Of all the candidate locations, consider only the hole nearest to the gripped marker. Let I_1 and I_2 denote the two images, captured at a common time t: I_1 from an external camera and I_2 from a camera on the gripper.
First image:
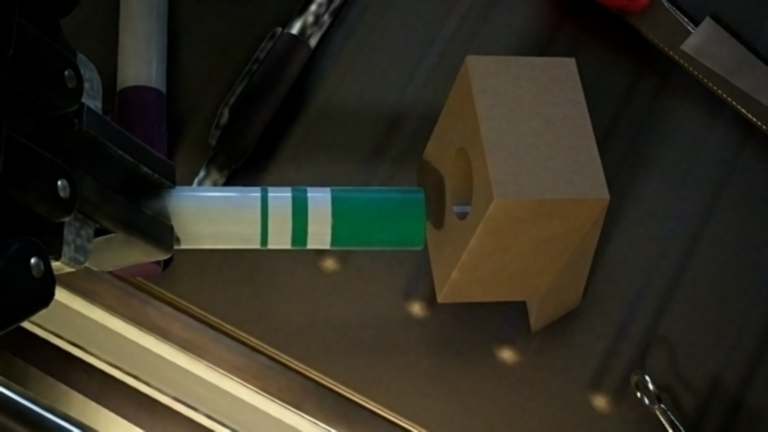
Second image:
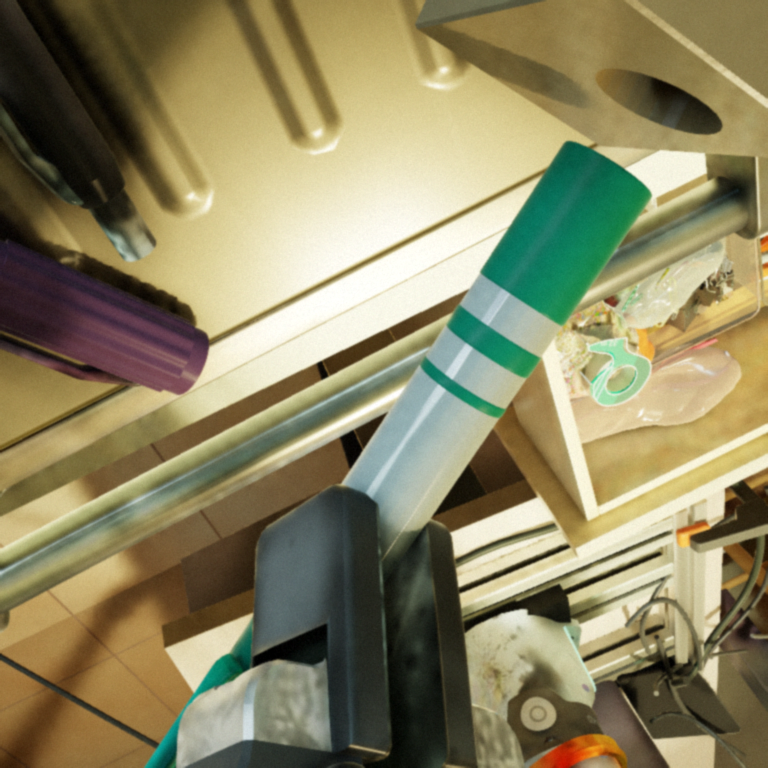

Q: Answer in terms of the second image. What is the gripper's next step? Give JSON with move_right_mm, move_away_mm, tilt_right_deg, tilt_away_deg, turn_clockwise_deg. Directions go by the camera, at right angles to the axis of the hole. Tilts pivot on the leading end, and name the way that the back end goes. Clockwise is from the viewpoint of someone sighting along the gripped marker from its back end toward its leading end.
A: {"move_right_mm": 1.8, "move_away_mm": -9.9, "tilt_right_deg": 7, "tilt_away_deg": -3, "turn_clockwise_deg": 0}
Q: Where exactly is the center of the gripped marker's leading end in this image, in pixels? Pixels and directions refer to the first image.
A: [422, 218]
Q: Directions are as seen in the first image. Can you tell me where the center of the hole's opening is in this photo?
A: [461, 183]
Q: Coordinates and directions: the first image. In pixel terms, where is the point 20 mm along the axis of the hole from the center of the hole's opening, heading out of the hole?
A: [377, 184]
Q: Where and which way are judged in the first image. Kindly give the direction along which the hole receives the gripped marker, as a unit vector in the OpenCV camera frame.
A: [0.97, -0.01, 0.25]
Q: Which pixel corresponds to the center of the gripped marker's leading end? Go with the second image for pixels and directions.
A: [609, 168]
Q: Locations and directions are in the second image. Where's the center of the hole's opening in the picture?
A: [657, 102]
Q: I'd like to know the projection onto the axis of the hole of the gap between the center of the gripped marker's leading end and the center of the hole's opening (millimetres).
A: 7.8
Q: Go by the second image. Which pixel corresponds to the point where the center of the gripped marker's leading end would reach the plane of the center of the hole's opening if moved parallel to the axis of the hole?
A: [635, 116]
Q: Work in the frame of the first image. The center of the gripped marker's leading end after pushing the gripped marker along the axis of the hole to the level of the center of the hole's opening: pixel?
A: [453, 218]
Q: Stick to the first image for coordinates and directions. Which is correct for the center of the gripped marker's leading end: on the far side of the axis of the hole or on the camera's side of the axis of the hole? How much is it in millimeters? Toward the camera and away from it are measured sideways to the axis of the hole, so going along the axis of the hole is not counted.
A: 6.1 mm to the far side
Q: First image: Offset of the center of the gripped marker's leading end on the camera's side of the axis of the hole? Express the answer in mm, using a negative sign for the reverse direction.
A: -6.1
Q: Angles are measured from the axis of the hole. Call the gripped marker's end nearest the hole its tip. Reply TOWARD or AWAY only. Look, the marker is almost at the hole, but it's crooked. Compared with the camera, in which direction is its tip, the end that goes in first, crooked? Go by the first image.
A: TOWARD
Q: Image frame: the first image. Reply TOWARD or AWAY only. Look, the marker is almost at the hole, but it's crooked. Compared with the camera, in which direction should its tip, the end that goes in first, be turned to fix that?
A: AWAY
